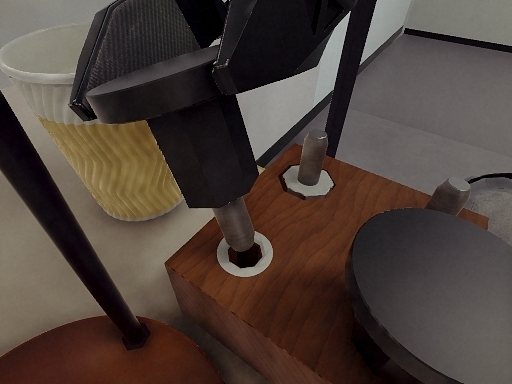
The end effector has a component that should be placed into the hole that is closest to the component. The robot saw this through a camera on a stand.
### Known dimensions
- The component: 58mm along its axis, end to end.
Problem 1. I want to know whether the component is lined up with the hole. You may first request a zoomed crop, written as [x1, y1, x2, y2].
[170, 150, 360, 340]
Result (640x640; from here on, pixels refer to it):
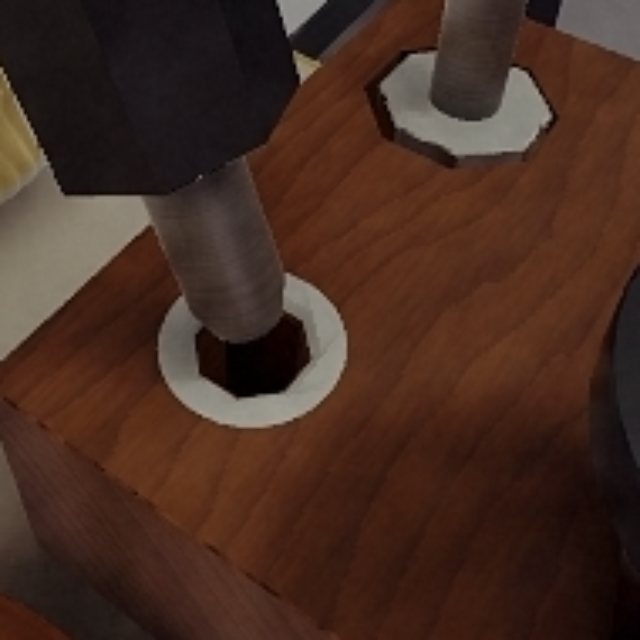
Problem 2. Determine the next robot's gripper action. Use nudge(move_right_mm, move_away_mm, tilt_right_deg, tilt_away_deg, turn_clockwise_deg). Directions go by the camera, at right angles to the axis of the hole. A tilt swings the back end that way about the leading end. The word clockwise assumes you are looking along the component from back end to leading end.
nudge(0.5, 1.8, 16, -11, 0)
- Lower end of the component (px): x=247, y=317
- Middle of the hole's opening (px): x=252, y=342
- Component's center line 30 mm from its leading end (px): x=146, y=60
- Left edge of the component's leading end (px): x=208, y=326
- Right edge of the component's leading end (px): x=287, y=308
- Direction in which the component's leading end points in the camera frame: [0.26, 0.81, 0.52]
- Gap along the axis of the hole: 6.8 mm
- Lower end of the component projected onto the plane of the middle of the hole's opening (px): x=247, y=356
